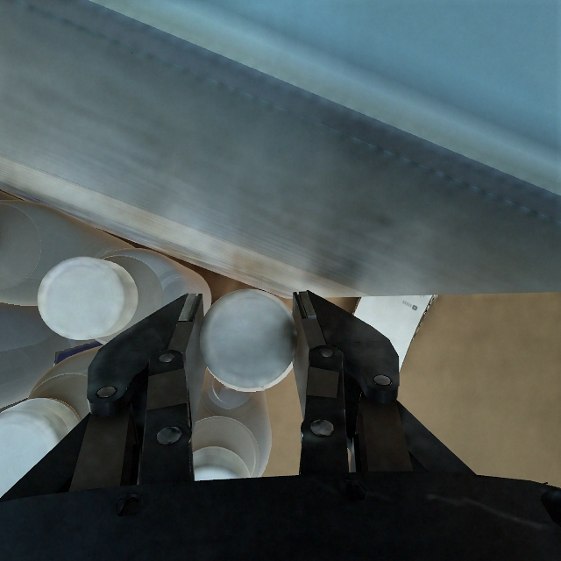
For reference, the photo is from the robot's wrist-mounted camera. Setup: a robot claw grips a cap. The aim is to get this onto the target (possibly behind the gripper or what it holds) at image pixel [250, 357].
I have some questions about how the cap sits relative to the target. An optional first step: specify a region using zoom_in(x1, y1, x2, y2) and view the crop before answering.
zoom_in(150, 230, 340, 420)
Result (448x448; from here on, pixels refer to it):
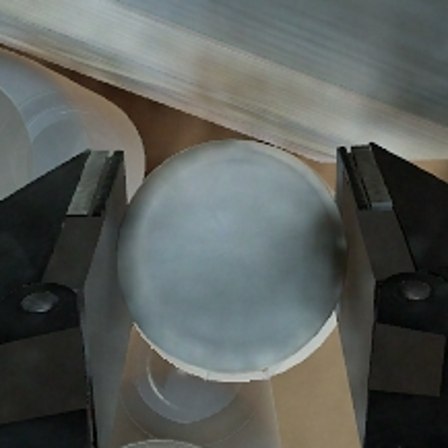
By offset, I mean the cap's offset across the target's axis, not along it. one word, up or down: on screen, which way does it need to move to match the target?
down
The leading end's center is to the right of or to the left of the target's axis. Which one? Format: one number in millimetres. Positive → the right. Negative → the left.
-1
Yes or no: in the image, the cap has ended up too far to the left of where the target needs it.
Yes
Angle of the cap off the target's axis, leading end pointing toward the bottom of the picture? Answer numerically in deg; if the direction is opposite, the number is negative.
13.1
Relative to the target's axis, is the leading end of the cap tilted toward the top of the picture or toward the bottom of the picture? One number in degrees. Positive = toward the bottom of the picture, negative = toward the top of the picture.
13.1
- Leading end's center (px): [233, 264]
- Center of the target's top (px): [237, 302]
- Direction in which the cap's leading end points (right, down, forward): [-0.08, 0.28, 0.96]
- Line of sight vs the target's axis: 8.9°
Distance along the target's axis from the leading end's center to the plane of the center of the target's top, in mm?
Hard to tell from nearly end-on: probably 6 to 21 mm. A look from the side would settle it.
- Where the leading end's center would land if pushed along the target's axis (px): [233, 257]
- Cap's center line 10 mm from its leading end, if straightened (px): [233, 272]
